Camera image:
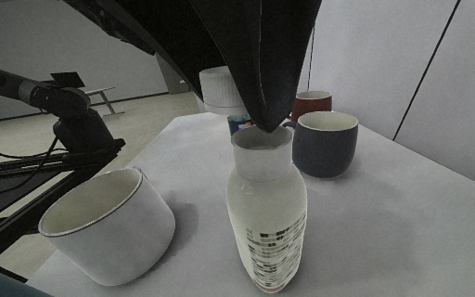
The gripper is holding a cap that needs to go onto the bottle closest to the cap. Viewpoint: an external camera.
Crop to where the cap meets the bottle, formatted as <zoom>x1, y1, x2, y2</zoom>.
<zoom>190, 40, 330, 180</zoom>
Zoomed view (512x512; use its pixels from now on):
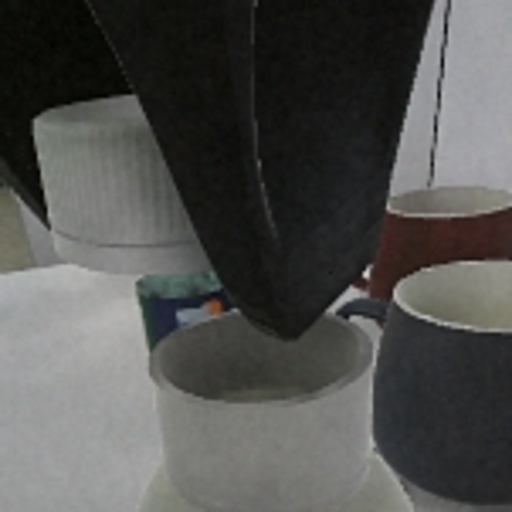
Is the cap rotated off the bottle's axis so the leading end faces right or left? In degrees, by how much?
4° left
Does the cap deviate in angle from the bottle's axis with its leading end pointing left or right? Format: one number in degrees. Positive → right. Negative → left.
-4
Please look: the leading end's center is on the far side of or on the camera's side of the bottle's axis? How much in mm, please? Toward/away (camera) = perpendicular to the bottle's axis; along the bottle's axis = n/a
11.2 mm to the far side
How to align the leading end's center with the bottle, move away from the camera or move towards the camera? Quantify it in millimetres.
11.2 mm towards
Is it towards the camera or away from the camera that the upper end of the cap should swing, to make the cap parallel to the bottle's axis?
Away
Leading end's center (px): (180, 228)
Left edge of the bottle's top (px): (146, 361)
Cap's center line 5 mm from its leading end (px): (178, 195)
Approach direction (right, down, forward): [0.14, 0.85, 0.51]
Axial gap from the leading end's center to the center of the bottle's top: 16.5 mm
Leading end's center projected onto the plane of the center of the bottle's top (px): (193, 326)
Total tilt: 4°
